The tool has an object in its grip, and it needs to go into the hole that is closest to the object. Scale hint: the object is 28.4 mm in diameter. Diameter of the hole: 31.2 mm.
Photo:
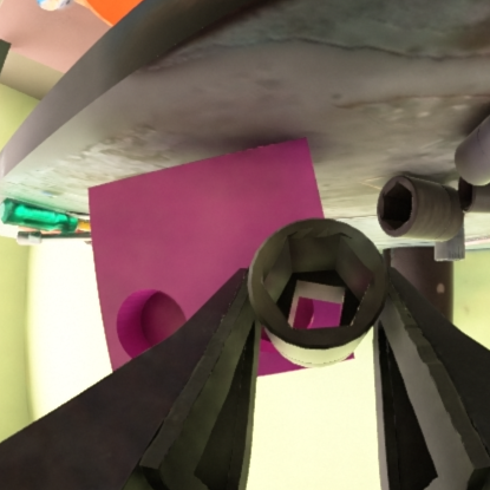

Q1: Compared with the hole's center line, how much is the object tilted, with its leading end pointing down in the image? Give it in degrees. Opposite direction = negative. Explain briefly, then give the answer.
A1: Leading end at (316, 320)
30 mm back along its center line: (317, 290)
If it were straight, that would be at (316, 334)
The difference has a component of 43.8 px up in the image
At about 4.54 px/mm, that's 43.8 / 4.54 = 9.6 mm
Its rear end leans asin(9.6 / 30) = 19° that way, so its leading end points down in the image
Final answer: 19

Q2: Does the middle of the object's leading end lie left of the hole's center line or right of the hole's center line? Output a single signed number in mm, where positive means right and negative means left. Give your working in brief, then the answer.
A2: Leading end at (316, 320), hole at (270, 310)
Gap along the axis ≈ 25.3 mm
Pushed straight in, it lands at (315, 312)
Its miss has a component of 45.5 px right
Scale that way ≈ 2.79 px/mm
Offset = 45.5 / 2.79 = 16.3 mm
Final answer: 16.3

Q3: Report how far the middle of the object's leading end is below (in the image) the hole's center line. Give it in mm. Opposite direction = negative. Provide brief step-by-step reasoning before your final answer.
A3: Leading end at (316, 320), hole at (270, 310)
Gap along the axis ≈ 25.3 mm
Pushed straight in, it lands at (315, 312)
Its miss has a component of 2.1 px down in the image
Scale that way ≈ 2.73 px/mm
Offset = 2.1 / 2.73 = 0.8 mm
Final answer: 0.8
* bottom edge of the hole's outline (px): (270, 352)
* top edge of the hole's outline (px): (270, 267)
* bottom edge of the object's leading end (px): (316, 368)
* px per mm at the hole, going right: 2.8
